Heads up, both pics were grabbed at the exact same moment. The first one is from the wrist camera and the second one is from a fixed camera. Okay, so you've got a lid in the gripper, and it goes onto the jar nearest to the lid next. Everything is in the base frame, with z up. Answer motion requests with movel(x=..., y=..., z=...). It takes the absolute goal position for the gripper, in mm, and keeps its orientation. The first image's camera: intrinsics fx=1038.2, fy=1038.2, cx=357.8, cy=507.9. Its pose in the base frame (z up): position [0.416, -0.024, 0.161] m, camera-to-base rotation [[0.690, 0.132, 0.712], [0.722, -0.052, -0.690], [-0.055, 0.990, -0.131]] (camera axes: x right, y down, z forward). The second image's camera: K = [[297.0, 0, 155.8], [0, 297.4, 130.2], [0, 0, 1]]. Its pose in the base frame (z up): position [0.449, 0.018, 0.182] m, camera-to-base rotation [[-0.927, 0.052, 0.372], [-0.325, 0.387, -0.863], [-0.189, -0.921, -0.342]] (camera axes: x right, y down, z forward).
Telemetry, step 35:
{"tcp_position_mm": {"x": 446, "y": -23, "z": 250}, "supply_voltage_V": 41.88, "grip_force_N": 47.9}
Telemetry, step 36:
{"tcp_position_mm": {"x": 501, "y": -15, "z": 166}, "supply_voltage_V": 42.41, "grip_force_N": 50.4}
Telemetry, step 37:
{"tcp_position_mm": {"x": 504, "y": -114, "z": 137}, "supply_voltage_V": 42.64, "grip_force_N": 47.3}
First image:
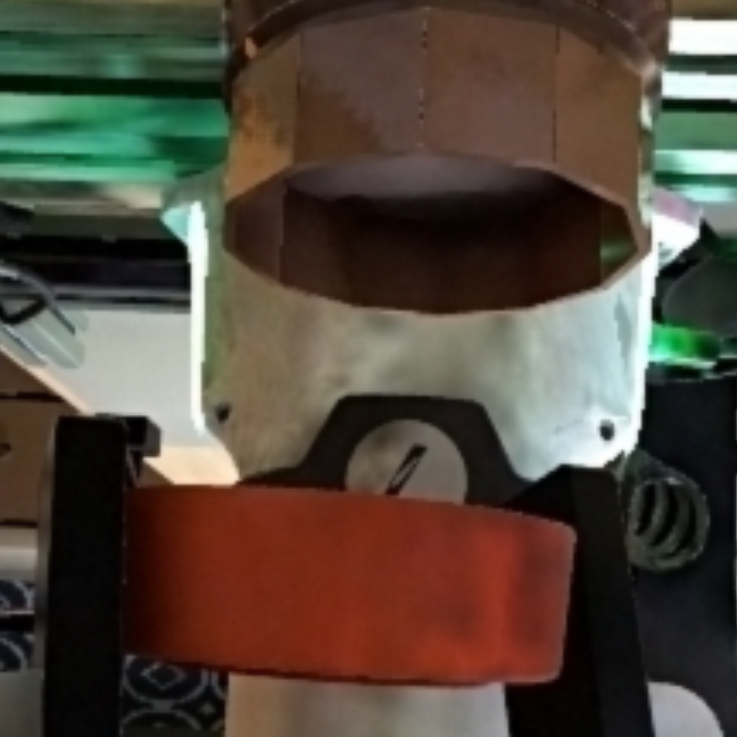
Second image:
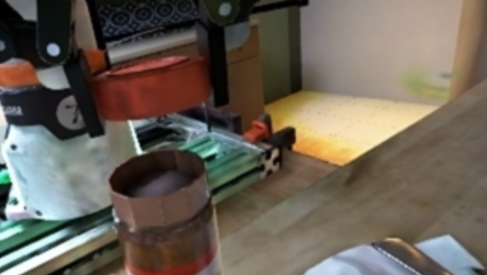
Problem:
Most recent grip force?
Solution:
47.3 N
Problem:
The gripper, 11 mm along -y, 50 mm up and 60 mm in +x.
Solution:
movel(x=564, y=-125, z=187)
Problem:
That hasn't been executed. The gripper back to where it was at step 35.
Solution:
movel(x=446, y=-23, z=250)
